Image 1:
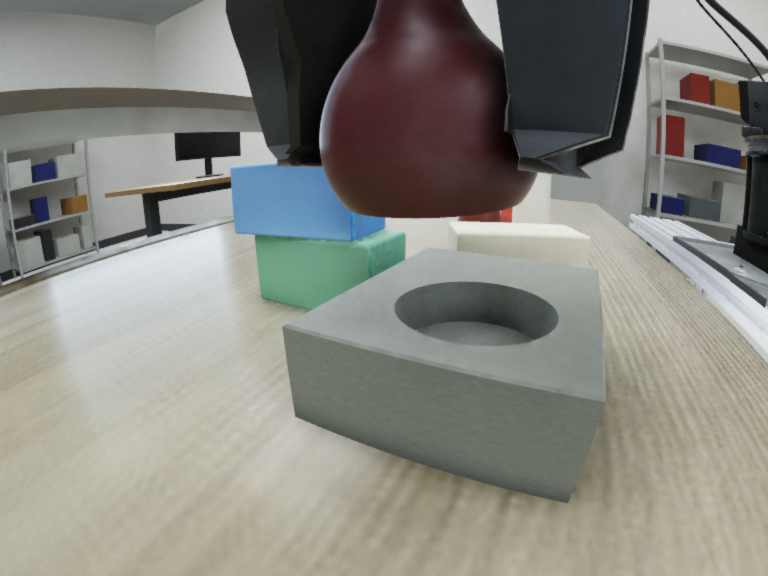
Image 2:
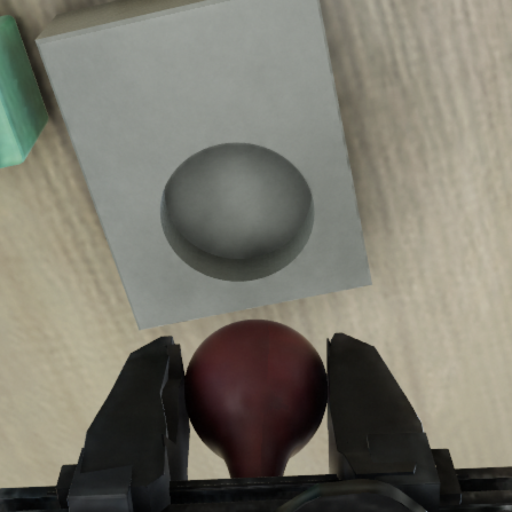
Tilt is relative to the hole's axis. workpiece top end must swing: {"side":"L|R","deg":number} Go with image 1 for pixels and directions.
{"side":"R","deg":3}
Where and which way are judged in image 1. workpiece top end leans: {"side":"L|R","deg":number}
{"side":"L","deg":3}
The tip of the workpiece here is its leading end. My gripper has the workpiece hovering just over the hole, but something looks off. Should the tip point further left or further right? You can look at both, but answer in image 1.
Further left.
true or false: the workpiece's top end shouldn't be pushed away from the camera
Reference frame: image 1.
false
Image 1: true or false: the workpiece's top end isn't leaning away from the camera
true
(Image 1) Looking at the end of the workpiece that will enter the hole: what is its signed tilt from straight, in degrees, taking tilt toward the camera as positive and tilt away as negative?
-6°
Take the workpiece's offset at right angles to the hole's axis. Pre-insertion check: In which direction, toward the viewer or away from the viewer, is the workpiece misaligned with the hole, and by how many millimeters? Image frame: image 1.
Toward the viewer, 25 mm
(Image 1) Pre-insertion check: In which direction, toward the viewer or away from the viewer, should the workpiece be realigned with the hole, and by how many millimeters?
Away from the viewer, 25 mm
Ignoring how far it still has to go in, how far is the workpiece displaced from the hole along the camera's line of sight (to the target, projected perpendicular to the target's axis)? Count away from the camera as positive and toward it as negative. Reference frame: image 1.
-25 mm
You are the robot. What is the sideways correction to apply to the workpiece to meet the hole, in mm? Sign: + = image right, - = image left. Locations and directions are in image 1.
+9 mm
